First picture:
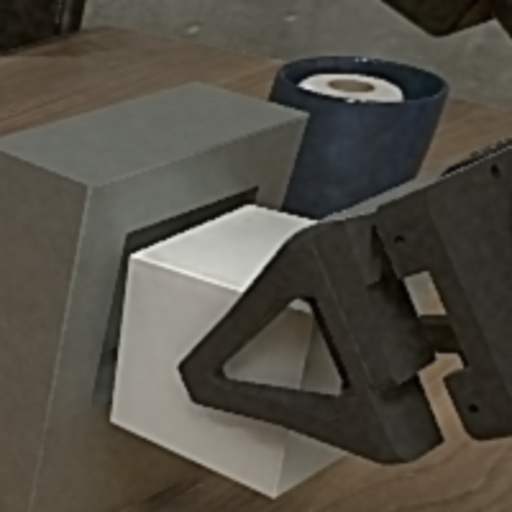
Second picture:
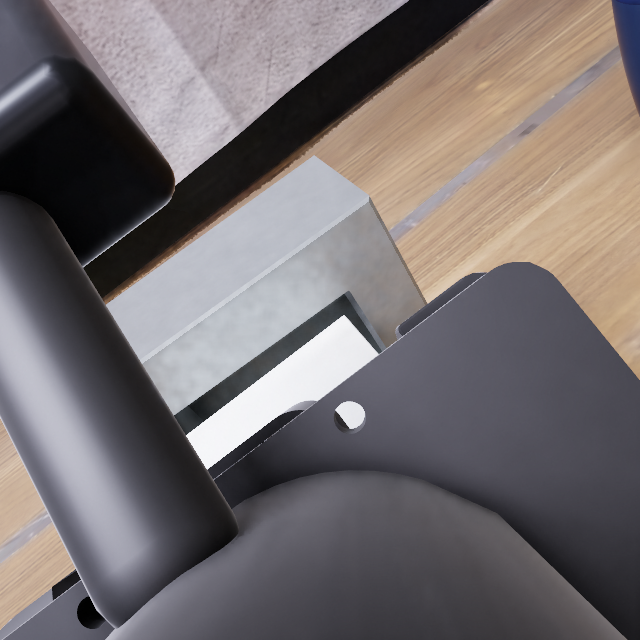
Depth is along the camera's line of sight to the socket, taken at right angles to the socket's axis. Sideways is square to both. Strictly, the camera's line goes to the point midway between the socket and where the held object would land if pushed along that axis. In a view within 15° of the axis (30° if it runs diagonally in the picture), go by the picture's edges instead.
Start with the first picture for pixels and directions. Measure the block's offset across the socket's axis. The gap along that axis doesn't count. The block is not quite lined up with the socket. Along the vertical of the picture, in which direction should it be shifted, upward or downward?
Upward
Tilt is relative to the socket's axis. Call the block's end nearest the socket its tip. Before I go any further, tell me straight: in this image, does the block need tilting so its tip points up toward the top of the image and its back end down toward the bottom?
Yes
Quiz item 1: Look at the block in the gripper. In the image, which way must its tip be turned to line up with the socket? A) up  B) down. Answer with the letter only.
A
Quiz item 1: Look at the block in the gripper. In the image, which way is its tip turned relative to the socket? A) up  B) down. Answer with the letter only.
B
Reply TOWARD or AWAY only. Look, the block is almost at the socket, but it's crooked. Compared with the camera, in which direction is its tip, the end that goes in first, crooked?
AWAY
